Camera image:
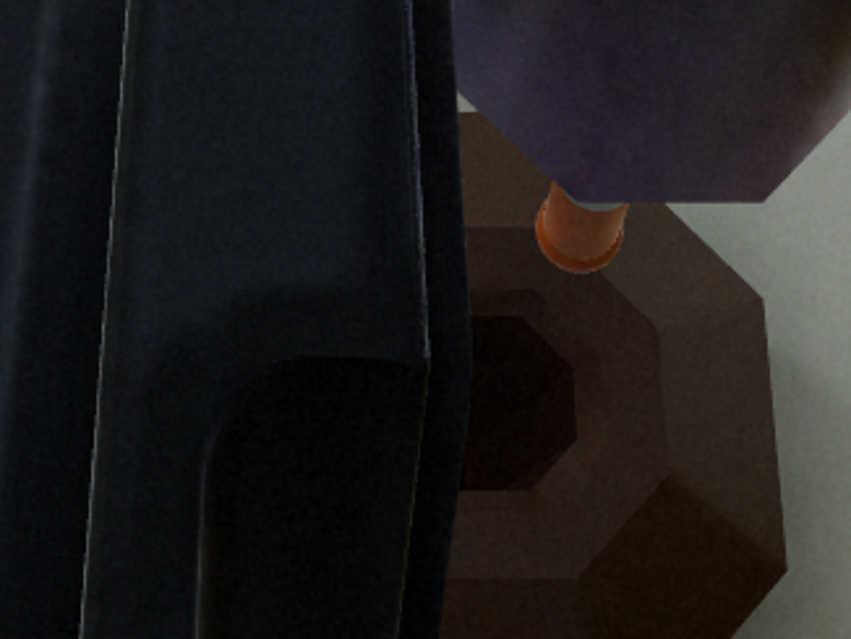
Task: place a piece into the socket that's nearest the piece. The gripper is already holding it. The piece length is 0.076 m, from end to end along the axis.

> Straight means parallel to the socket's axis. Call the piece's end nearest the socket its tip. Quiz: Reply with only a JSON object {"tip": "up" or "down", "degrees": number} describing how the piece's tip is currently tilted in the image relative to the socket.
{"tip": "down", "degrees": 3.8}
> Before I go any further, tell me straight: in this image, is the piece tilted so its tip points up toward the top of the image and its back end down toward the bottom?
No
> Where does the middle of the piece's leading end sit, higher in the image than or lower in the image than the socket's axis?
Higher
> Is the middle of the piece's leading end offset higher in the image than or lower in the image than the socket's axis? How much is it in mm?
2.9 mm higher
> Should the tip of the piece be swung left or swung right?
It should be swung left.
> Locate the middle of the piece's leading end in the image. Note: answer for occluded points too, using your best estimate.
(575, 241)
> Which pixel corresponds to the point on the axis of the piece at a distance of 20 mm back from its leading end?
(614, 119)
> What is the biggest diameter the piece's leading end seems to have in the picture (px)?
82
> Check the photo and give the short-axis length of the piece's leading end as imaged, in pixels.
76
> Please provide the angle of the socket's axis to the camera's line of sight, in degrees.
15.1
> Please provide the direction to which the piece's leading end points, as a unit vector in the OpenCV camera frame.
[0.03, 0.47, 0.88]
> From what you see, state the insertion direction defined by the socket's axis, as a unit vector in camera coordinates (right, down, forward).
[-0.10, 0.41, 0.90]
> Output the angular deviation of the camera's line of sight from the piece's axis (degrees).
17.3
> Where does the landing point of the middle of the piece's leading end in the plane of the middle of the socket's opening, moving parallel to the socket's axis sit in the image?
(461, 351)
